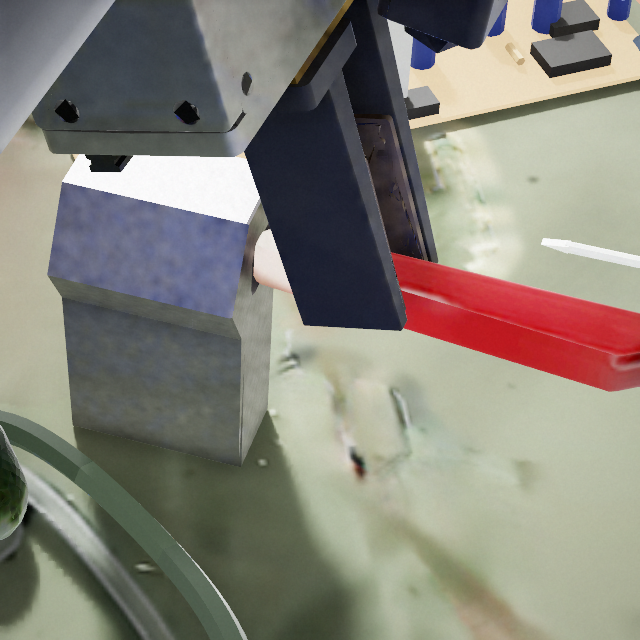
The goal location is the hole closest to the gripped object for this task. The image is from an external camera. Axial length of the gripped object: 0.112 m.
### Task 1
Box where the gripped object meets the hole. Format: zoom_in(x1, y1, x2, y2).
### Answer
zoom_in(190, 80, 480, 370)
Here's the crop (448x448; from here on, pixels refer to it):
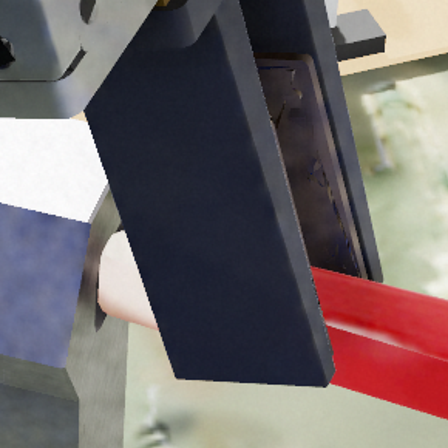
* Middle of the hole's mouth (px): (110, 275)
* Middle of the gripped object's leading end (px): (101, 268)
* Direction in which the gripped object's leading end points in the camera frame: [-0.95, -0.25, 0.18]
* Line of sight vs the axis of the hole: 78 degrees
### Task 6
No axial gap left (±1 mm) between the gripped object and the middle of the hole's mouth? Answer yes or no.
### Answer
Yes
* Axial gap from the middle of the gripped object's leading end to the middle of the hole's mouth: 0.3 mm
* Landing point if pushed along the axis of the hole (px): (99, 268)
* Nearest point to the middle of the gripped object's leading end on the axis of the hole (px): (112, 276)
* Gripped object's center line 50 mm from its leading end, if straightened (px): (406, 339)
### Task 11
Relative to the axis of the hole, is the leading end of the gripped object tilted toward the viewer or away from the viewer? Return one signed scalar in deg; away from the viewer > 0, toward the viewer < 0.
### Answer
0
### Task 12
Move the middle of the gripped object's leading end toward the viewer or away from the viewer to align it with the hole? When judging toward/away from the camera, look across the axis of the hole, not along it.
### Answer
Away
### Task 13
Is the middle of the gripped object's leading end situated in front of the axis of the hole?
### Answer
Yes
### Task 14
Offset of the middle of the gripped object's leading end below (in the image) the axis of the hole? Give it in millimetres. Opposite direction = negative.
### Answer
-0.8
